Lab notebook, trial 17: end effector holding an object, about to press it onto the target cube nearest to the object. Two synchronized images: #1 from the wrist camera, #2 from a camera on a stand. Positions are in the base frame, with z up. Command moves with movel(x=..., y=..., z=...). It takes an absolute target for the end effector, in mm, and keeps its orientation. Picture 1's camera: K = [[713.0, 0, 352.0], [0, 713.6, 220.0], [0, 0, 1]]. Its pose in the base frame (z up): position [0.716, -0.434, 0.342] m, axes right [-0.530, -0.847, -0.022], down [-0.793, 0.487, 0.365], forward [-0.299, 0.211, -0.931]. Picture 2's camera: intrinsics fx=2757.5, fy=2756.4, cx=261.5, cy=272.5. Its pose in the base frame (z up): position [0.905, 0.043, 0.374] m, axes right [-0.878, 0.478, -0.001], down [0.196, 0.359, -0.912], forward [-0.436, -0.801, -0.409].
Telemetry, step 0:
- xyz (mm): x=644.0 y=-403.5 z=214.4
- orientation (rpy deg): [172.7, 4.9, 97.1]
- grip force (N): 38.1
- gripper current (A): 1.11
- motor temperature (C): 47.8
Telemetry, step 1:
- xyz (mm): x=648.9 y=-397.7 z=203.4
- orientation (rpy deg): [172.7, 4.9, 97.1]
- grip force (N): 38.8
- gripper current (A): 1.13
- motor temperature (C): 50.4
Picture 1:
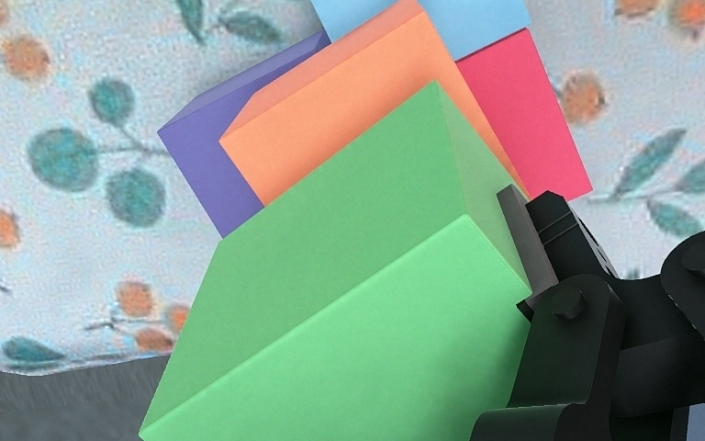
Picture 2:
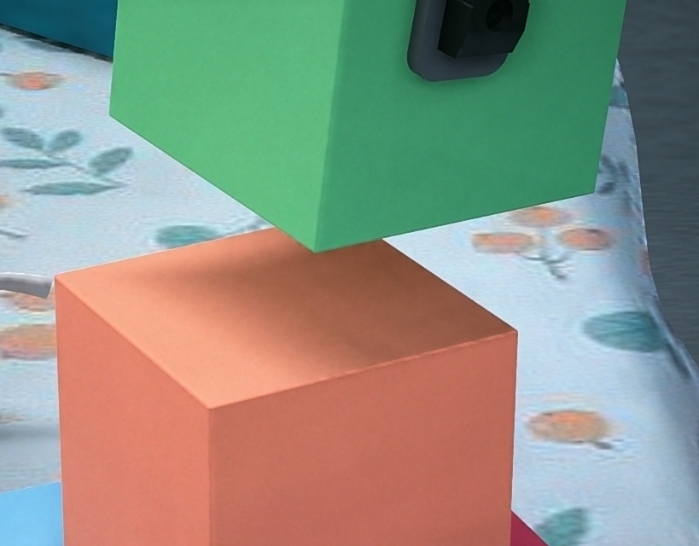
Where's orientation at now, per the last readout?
[172.7, 4.9, 97.1]
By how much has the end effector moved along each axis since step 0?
x=4.9 y=5.8 z=-11.0
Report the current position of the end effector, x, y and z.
x=648.9 y=-397.7 z=203.4
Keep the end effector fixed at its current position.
movel(x=648.9, y=-397.7, z=203.4)
